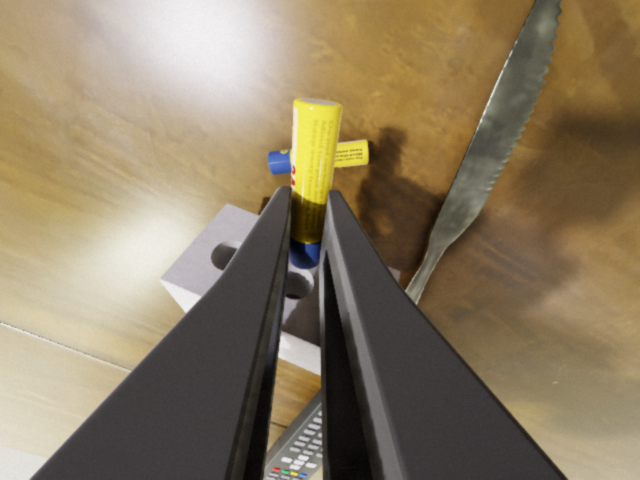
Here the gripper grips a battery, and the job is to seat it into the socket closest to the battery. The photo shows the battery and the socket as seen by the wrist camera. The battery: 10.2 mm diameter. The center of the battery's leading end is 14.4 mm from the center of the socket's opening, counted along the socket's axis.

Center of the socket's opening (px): (295, 281)
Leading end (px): (304, 261)
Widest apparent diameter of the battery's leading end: 32 px
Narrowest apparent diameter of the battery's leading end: 21 px
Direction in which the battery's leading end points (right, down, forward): [-0.10, 0.80, 0.59]
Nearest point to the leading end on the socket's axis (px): (299, 261)
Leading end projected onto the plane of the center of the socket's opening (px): (300, 281)
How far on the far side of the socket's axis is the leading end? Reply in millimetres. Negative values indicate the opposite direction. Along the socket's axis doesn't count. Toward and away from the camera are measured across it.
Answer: 0.5
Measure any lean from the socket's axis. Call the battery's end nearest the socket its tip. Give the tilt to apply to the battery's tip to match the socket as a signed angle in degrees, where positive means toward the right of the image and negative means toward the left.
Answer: -5.4°
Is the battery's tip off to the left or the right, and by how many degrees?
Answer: The right, 5.4°
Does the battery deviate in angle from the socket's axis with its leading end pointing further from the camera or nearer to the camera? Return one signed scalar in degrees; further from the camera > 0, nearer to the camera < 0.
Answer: -16.7
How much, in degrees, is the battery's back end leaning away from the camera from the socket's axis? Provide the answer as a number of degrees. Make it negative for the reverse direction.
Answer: 16.7
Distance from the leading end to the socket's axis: 1.7 mm
